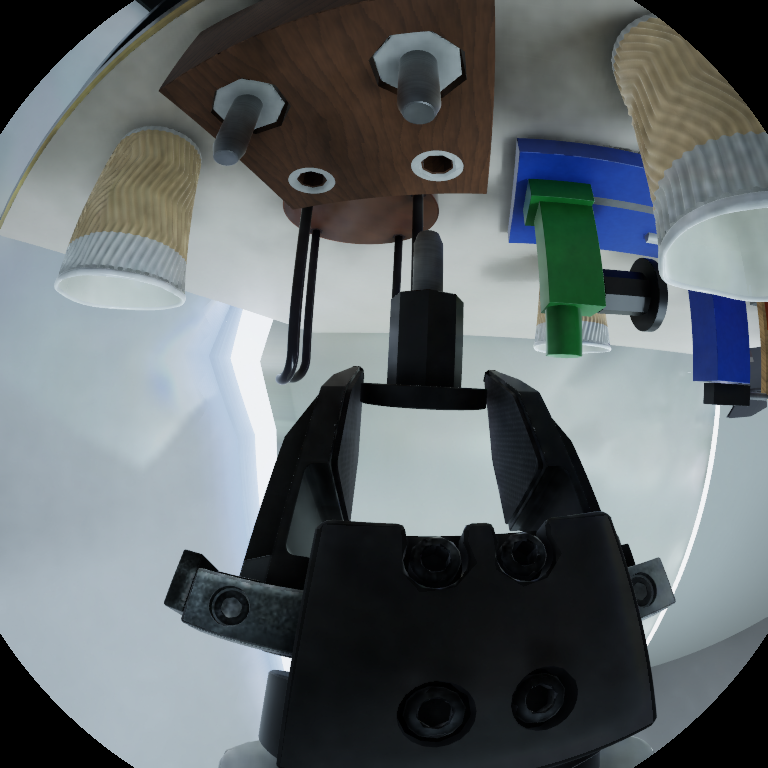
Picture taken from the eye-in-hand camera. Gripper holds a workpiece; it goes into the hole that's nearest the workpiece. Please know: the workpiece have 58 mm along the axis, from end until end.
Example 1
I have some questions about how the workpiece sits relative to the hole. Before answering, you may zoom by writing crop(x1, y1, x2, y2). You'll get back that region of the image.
crop(310, 110, 570, 370)
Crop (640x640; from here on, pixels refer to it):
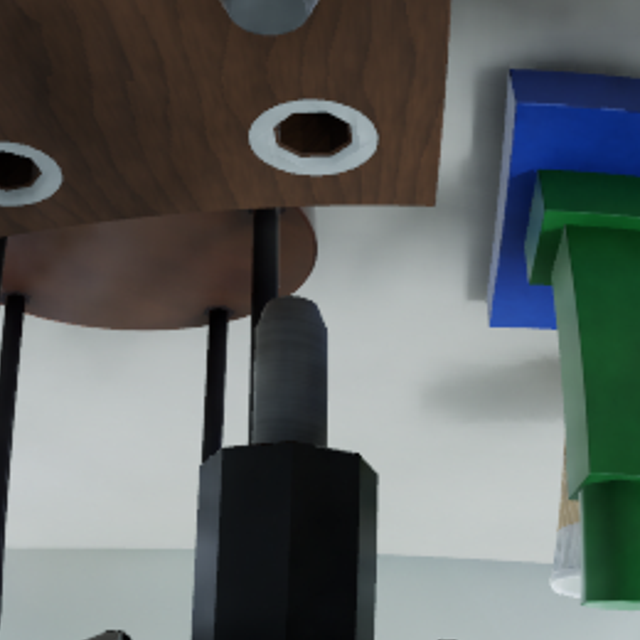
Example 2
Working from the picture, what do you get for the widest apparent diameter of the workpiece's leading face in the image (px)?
59 px
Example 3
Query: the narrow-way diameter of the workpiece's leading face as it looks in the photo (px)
26 px
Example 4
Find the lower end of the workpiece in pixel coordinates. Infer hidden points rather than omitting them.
(291, 306)
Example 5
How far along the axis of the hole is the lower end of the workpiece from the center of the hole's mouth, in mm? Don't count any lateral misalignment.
31.3 mm
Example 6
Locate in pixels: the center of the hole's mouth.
(313, 139)
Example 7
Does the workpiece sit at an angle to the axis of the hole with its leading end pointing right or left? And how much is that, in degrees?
0 deg
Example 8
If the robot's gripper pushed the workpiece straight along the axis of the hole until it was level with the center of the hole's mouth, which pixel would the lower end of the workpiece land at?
(290, 137)
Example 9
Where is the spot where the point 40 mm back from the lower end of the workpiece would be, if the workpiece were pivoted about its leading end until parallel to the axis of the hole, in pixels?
(286, 586)
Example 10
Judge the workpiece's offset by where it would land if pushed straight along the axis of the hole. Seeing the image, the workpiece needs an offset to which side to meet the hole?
The right
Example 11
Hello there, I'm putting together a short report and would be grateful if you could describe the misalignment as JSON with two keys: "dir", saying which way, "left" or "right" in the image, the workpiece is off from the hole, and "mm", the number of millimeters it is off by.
{"dir": "left", "mm": 3.5}
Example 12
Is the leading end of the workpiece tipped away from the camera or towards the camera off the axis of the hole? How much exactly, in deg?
Away, 1 deg
